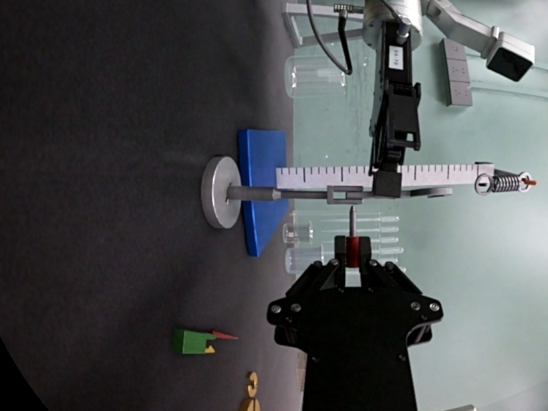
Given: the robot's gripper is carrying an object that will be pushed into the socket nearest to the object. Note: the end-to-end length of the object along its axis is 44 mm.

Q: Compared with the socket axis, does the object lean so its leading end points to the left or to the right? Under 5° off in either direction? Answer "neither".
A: neither
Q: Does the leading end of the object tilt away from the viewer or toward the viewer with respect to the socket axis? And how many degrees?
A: Unclear from this view: somewhere between 24° toward and 11° away. A closer look or another angle would help.
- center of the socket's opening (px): (353, 204)
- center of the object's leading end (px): (352, 205)
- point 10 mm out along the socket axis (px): (353, 217)
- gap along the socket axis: 1.5 mm
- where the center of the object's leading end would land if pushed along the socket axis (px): (352, 203)
